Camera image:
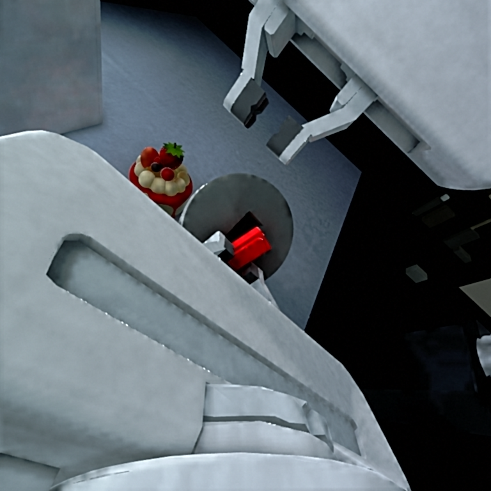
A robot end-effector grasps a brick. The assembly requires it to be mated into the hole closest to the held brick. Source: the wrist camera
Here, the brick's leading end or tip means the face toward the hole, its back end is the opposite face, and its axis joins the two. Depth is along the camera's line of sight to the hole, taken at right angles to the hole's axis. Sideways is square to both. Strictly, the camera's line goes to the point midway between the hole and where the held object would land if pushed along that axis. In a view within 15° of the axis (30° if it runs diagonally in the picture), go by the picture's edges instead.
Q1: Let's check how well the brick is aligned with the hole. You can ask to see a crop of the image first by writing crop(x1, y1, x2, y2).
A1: crop(160, 180, 290, 310)
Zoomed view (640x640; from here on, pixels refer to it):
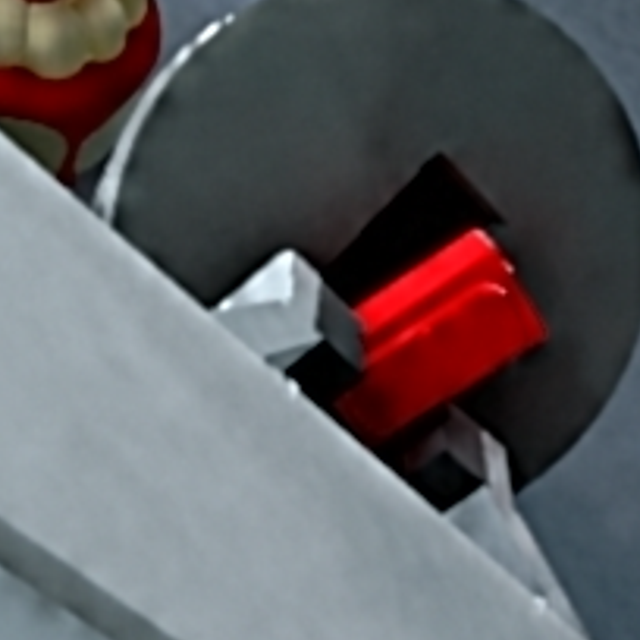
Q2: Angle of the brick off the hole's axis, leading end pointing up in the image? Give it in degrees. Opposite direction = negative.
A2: 10
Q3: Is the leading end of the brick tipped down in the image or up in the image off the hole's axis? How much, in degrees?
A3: 10° up
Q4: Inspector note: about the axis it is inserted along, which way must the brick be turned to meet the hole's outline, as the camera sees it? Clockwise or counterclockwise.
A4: counterclockwise
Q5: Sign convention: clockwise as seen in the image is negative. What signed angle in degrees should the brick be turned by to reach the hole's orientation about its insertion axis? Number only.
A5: 11
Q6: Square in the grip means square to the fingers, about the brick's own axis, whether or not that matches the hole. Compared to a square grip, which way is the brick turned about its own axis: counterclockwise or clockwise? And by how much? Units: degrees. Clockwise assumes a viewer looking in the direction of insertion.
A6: 12° clockwise
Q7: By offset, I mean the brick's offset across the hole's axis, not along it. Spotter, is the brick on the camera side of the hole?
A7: No
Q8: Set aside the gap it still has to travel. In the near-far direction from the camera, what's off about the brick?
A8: It's too far from the camera.
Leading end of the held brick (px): [415, 328]
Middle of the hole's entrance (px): [405, 263]
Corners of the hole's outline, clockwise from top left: [440, 149], [509, 225], [370, 375], [294, 303]
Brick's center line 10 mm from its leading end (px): [430, 353]
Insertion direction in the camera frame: [-0.30, -0.18, 0.94]
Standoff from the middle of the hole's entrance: 5.8 mm
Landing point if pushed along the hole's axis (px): [404, 321]
